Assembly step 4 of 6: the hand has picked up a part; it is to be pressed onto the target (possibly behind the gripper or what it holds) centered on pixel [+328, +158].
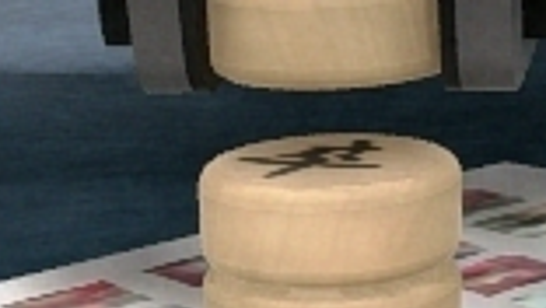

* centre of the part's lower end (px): (338, 67)
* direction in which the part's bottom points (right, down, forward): [0.07, 0.92, 0.38]
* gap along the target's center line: 0.008 m
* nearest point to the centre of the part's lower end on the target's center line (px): (325, 79)
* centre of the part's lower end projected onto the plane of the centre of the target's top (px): (340, 144)
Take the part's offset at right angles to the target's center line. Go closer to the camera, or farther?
Closer.
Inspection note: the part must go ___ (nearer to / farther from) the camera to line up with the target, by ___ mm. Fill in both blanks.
Nearer to, 6 mm
